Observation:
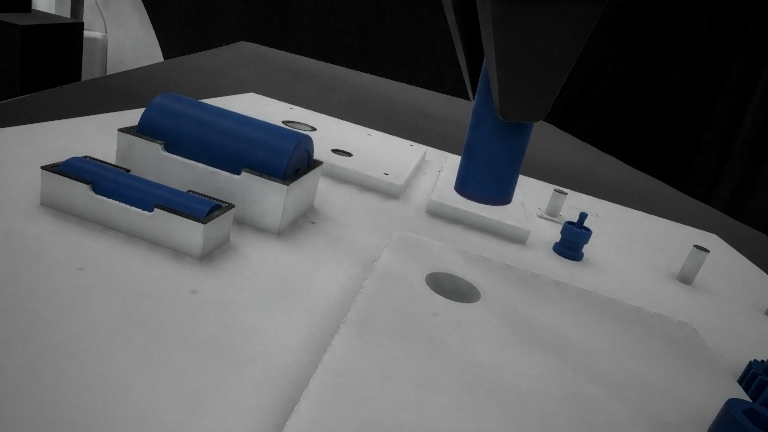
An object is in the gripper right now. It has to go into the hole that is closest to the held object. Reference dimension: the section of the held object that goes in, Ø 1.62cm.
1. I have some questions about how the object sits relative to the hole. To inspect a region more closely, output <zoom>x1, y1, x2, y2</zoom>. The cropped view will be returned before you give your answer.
<zoom>350, 40, 630, 320</zoom>
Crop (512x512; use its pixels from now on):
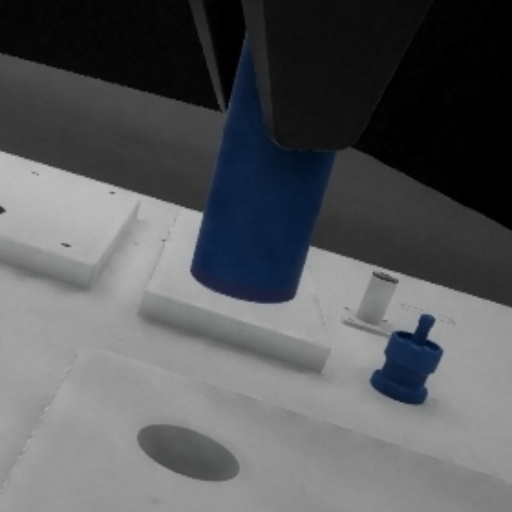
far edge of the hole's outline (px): [195, 430]
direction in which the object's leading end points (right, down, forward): [-0.18, 0.92, 0.36]
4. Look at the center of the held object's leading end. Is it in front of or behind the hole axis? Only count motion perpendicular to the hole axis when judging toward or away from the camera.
behind
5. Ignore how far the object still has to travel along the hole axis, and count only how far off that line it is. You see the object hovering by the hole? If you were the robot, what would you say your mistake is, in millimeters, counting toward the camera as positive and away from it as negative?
-1 mm
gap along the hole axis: 28 mm
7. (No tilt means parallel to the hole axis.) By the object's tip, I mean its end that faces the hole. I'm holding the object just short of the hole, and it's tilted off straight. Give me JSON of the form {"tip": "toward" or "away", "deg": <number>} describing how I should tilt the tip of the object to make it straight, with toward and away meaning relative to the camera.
{"tip": "toward", "deg": 2}
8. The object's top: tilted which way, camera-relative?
Toward the camera.
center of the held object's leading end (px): [241, 285]
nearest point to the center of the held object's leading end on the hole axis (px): [246, 289]
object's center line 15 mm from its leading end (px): [267, 188]
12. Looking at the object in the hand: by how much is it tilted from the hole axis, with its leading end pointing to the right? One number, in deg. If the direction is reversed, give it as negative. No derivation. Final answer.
+4
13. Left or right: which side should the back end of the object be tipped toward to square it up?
Right
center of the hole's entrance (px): [188, 451]
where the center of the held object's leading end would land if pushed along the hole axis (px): [184, 445]
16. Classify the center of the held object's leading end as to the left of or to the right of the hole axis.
left
